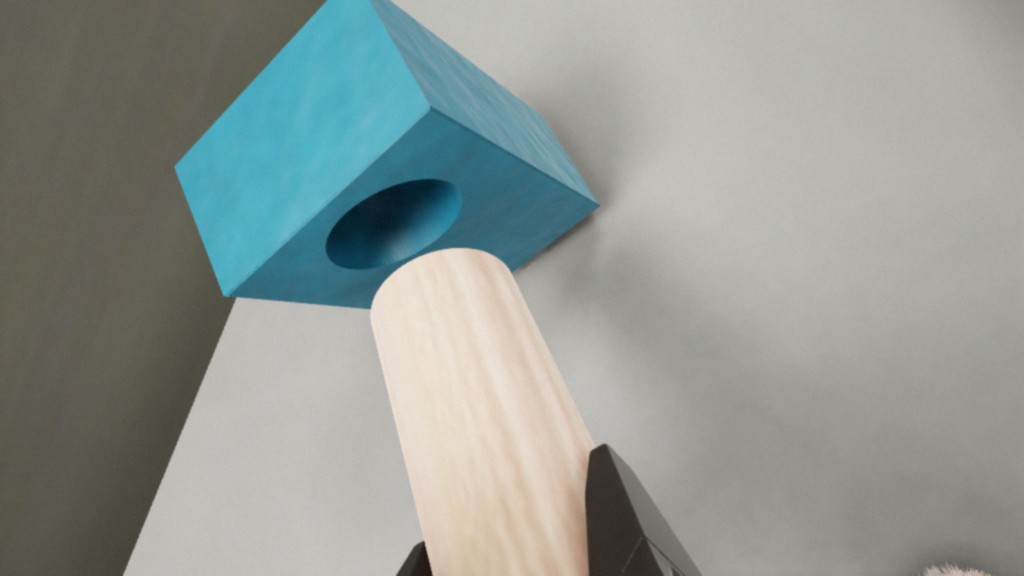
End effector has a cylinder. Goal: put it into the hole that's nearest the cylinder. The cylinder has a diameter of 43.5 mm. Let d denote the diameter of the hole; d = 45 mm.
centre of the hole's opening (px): (396, 227)
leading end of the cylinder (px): (444, 304)
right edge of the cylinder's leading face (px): (512, 275)
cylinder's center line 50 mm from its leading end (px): (495, 446)
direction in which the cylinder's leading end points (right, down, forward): [-0.32, -0.67, 0.67]
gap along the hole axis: 30.0 mm
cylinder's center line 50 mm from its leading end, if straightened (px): (524, 459)
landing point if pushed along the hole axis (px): (403, 224)
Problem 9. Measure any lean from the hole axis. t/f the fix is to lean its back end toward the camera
false
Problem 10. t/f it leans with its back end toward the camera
true
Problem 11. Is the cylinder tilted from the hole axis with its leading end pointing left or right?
right
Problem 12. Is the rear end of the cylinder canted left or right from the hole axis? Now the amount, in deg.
left, 6 degrees
